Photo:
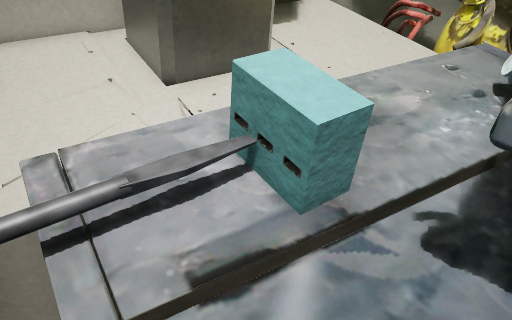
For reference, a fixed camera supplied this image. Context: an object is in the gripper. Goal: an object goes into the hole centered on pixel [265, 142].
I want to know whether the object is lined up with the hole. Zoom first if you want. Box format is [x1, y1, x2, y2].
[190, 90, 290, 190]
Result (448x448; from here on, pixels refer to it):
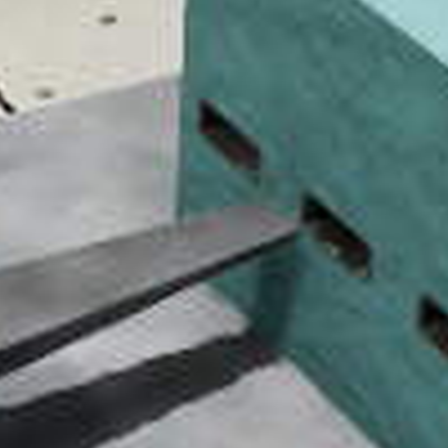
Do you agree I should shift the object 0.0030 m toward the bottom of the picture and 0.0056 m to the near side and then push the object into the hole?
Yes. It's already straight, so go ahead.
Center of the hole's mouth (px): (336, 236)
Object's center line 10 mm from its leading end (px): (181, 253)
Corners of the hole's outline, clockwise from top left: (307, 192), (369, 246), (365, 281), (304, 226)
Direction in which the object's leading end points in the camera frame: [0.81, -0.32, 0.50]
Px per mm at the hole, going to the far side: 6.5
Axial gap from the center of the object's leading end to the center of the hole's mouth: 0.0007 m
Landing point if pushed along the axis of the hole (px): (290, 213)
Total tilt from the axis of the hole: 1°
